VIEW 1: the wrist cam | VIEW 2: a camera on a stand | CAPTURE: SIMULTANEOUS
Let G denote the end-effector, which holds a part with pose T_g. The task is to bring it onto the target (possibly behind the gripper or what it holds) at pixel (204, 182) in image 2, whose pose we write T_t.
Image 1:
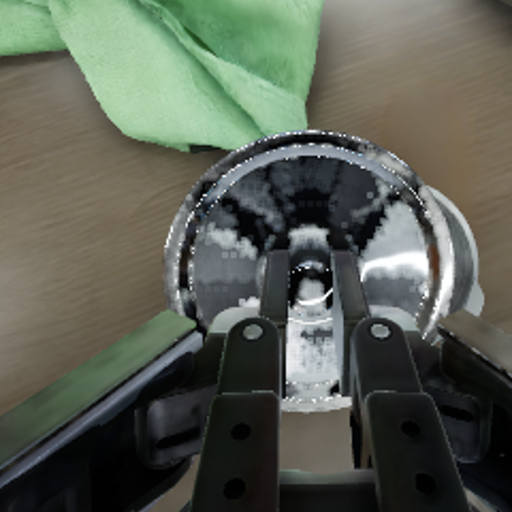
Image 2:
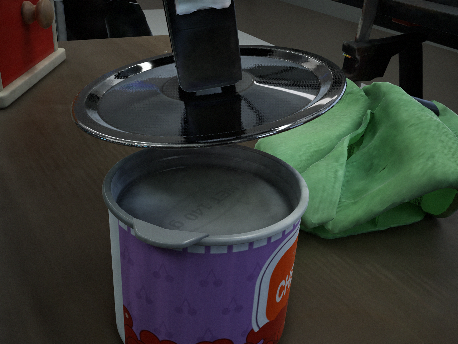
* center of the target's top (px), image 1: (399, 269)
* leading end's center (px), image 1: (310, 271)
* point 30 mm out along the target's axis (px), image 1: (418, 301)
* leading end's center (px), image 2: (208, 90)
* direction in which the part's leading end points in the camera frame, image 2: [0.09, 0.87, 0.49]
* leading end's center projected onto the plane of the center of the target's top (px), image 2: (206, 139)
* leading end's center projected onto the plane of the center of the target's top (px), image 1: (310, 254)
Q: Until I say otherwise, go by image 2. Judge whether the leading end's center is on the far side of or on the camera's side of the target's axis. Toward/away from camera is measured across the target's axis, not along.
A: far side
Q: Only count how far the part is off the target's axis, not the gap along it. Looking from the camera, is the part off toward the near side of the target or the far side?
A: Far side
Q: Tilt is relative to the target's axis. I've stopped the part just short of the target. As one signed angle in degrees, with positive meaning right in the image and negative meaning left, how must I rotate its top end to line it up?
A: 9°
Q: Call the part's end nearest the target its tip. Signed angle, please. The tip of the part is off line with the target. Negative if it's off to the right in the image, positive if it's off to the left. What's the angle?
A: -9°
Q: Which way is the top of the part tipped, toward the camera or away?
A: toward
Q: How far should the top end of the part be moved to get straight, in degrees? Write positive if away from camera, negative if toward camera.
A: +2°
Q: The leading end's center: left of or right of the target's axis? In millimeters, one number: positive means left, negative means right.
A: -0.2
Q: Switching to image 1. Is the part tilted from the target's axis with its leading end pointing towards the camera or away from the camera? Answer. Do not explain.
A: towards
